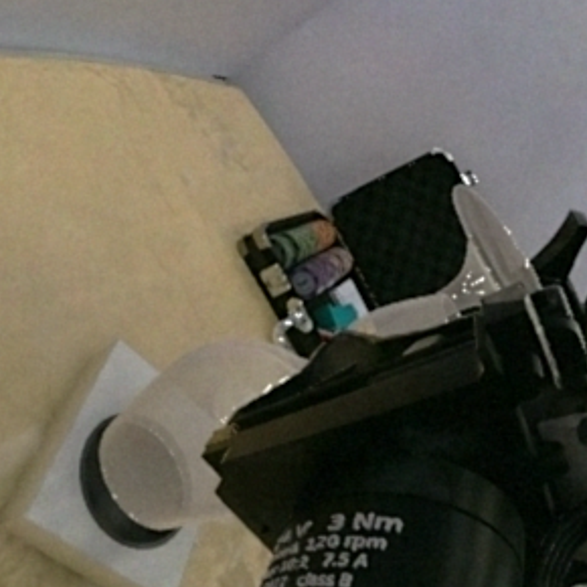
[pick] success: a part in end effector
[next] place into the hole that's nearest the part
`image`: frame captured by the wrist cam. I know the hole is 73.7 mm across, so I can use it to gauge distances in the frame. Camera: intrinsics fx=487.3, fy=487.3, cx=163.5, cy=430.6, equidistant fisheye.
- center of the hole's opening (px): (140, 479)
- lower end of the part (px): (145, 473)
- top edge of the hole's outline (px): (121, 418)
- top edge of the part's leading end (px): (121, 420)
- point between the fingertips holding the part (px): (363, 345)
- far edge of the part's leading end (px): (178, 464)
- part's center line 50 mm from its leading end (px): (218, 432)
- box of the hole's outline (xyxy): [84, 418, 187, 543]
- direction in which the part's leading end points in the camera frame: [-0.71, 0.43, 0.56]
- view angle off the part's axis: 52°
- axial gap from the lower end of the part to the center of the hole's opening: 22 mm
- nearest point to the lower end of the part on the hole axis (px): (164, 472)
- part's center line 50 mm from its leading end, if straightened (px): (212, 451)
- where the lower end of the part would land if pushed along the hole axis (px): (121, 480)

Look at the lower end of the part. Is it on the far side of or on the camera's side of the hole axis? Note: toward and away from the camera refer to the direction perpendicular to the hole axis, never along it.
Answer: camera's side

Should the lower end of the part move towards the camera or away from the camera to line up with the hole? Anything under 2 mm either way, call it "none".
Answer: away

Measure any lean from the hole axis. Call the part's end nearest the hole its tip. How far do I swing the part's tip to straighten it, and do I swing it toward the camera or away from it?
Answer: 12°, away from the camera

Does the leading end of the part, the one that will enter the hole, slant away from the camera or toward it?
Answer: toward

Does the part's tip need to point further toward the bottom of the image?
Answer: No

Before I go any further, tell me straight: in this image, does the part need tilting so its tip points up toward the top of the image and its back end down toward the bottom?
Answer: Yes
